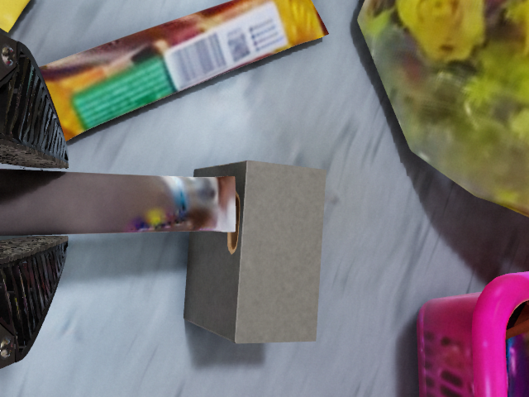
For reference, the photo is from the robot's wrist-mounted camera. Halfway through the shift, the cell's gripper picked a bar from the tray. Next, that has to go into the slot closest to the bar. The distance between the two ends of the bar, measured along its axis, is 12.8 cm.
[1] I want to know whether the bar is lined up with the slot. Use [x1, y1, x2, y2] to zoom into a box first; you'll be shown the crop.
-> [0, 70, 270, 340]
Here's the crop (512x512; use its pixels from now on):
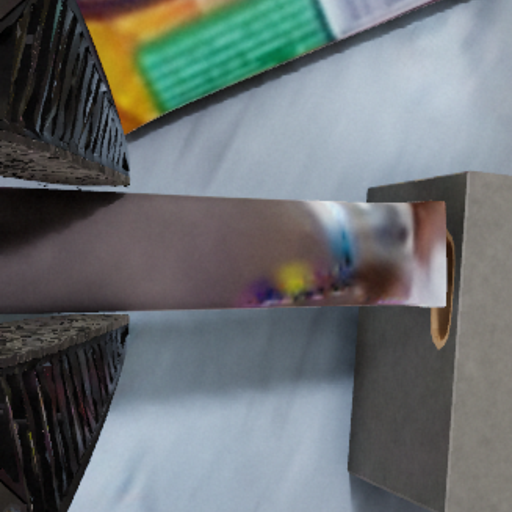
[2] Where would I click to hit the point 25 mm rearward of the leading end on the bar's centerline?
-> (344, 253)
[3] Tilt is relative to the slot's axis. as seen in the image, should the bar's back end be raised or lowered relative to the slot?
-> it should be raised.
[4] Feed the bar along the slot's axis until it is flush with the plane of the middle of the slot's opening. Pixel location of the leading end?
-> (458, 255)
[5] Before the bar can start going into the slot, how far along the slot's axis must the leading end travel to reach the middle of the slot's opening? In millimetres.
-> 2.8 mm
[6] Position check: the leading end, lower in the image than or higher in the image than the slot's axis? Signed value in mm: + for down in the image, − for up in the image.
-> -7.5
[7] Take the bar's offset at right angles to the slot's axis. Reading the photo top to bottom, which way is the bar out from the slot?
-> Toward the top
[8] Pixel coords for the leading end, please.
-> (445, 254)
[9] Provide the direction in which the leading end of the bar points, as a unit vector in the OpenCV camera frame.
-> [0.77, 0.01, 0.64]
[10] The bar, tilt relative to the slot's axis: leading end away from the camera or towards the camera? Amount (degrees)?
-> 12.3° away
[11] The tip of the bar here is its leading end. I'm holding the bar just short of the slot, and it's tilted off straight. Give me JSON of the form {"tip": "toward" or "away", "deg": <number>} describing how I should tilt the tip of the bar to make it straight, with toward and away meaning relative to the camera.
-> {"tip": "toward", "deg": 12.3}
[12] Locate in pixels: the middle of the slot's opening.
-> (442, 289)
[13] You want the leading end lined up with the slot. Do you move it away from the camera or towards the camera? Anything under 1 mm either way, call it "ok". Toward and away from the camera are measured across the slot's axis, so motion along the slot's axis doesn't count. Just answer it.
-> away
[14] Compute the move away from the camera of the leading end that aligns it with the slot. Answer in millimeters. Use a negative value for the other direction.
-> 6.5
